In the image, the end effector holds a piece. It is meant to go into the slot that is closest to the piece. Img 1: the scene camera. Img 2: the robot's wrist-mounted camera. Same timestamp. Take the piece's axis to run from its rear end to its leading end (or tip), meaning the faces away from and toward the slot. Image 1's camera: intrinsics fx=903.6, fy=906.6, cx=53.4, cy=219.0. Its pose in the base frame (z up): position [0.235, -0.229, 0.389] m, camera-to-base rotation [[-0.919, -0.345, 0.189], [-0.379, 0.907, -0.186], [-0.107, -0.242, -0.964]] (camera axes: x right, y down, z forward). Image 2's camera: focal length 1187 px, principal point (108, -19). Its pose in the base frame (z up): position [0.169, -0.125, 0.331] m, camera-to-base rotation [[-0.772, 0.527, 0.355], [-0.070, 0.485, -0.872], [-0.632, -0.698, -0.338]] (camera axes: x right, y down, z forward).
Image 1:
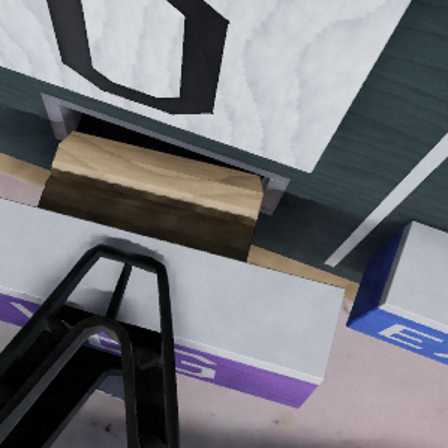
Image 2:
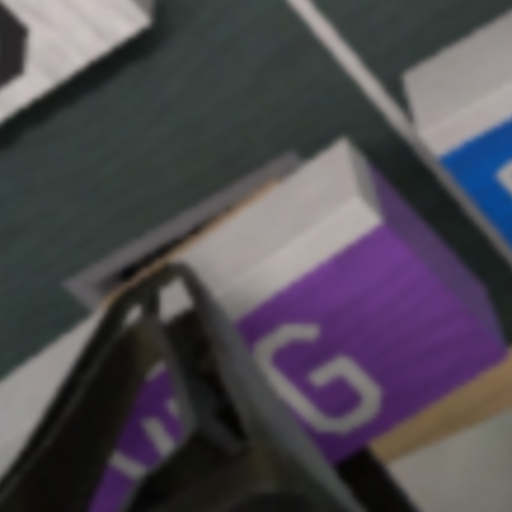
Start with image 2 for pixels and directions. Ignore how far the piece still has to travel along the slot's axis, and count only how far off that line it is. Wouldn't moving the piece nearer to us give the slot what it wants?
No
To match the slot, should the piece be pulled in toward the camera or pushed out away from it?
Pushed out
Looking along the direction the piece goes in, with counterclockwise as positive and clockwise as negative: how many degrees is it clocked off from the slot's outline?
3°
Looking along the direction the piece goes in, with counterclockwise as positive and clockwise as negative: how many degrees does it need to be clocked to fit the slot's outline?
-3°
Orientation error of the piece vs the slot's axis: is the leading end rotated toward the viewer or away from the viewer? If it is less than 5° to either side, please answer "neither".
away
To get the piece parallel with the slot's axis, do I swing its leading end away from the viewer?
no
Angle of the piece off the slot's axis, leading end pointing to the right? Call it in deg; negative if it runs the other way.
-1
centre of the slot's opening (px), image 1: (161, 156)
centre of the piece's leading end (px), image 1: (165, 167)
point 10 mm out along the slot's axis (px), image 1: (143, 201)
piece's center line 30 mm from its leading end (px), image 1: (122, 308)
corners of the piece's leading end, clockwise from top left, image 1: (69, 128), (263, 174), (257, 205), (78, 160)
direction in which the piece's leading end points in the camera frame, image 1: [0.31, -0.91, 0.28]
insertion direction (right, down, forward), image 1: [0.38, -0.91, 0.17]
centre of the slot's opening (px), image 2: (221, 269)
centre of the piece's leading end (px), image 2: (219, 265)
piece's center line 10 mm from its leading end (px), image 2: (221, 302)
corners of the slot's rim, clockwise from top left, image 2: (92, 286), (286, 176), (354, 251), (162, 352)
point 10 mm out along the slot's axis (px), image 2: (222, 311)
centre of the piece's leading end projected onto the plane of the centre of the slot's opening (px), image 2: (219, 255)
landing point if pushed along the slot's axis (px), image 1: (169, 155)
